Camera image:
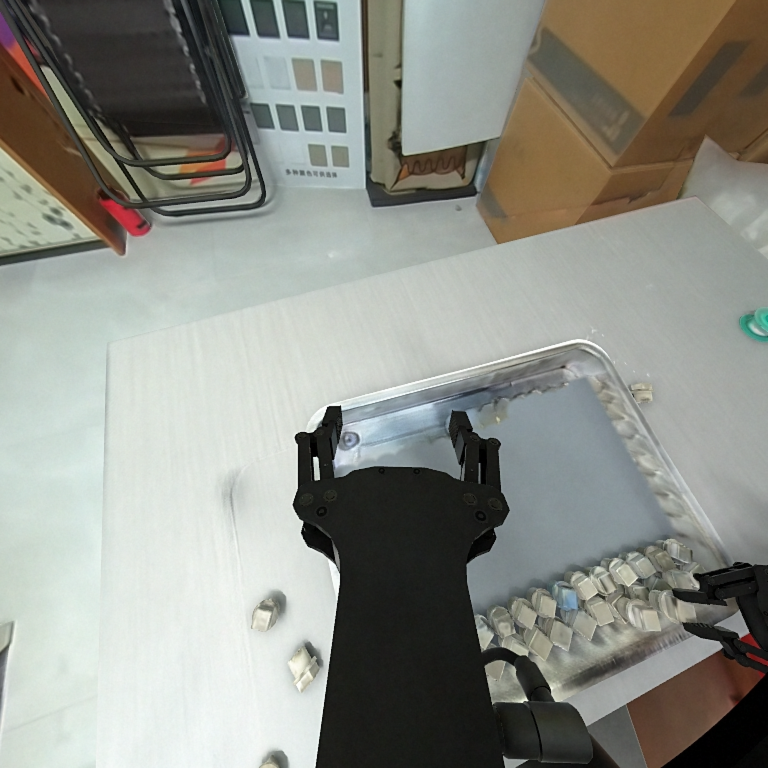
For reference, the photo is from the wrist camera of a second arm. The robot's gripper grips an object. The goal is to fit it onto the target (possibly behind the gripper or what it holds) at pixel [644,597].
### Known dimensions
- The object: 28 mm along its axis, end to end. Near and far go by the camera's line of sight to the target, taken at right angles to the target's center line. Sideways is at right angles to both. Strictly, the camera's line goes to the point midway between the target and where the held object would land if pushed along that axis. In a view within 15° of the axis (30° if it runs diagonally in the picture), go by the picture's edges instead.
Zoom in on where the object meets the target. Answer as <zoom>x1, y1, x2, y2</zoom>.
<zoom>590, 540, 690, 640</zoom>
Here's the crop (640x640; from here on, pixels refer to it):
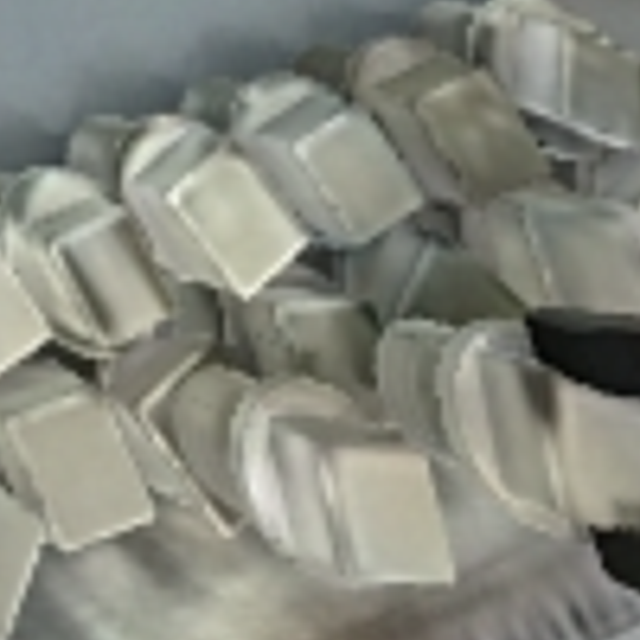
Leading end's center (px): [430, 388]
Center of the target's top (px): [349, 367]
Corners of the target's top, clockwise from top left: [278, 306], [378, 299], [422, 428], [320, 436]
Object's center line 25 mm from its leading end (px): [589, 447]
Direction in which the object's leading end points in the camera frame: [-0.03, 0.39, 0.92]
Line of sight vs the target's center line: 42 degrees
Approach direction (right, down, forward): [-0.03, 0.37, 0.93]
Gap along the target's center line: 0.0124 m
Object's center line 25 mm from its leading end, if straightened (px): [592, 452]

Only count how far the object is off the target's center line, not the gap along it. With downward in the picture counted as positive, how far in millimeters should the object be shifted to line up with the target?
+1.7 mm

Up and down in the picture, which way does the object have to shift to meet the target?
Down

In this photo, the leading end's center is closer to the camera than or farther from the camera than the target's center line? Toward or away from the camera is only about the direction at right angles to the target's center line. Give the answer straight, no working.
Farther
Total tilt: 2 degrees
